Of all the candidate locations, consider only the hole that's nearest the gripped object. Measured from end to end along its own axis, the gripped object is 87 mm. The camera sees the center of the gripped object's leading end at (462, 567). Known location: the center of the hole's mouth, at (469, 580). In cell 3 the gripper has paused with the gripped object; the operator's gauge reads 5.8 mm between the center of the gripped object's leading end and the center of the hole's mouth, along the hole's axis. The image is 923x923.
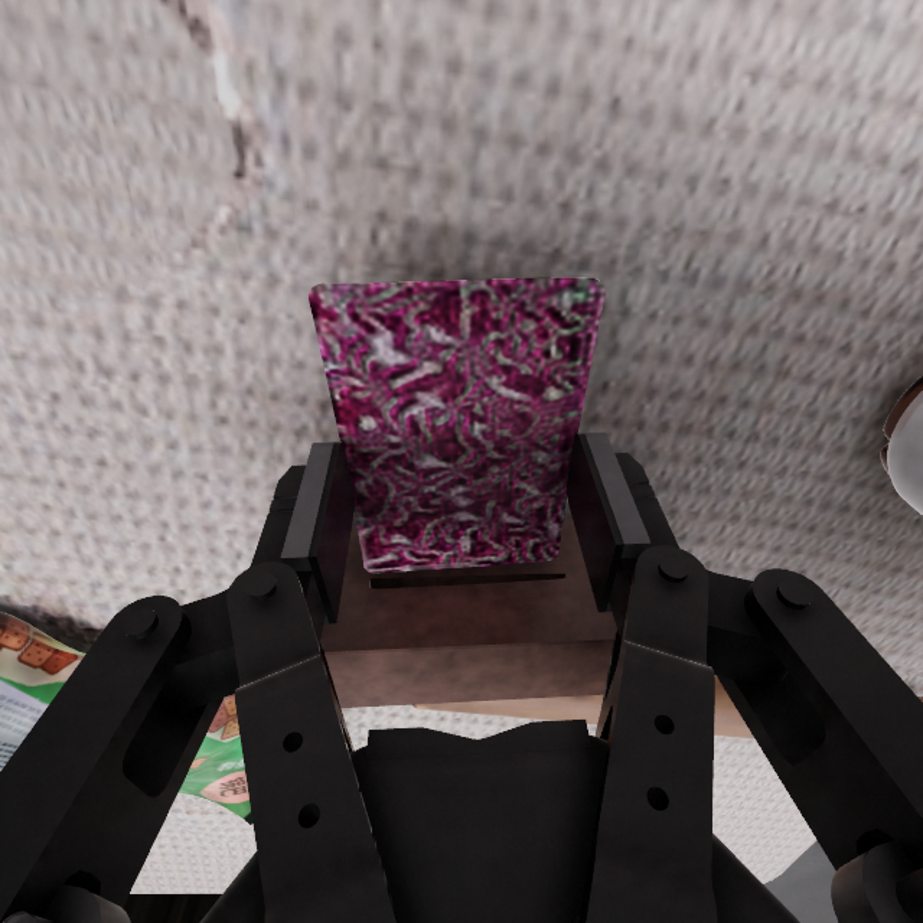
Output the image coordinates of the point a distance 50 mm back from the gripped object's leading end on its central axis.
(459, 434)

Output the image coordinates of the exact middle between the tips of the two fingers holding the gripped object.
(461, 472)

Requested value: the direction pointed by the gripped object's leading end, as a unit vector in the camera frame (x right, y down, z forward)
[0.01, 0.75, 0.66]

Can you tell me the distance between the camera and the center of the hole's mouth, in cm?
16.5 cm

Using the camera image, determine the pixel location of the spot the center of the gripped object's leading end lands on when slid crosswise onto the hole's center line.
(469, 566)

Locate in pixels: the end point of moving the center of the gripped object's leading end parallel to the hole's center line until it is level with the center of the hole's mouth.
(461, 581)

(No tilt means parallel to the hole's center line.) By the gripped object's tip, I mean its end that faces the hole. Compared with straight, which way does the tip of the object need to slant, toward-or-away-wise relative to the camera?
Toward the camera

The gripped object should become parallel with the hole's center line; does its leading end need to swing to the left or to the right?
left
